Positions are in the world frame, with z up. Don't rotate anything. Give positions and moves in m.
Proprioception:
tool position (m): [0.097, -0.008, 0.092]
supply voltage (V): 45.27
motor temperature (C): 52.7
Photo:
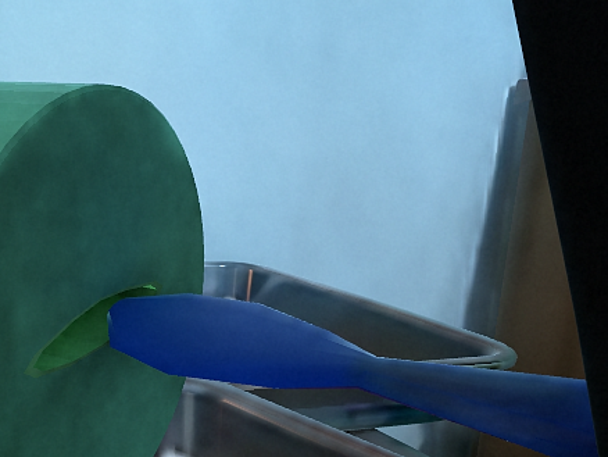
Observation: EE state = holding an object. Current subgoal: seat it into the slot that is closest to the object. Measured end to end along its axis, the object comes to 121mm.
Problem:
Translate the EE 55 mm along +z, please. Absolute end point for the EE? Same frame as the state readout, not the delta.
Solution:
[0.097, -0.008, 0.147]
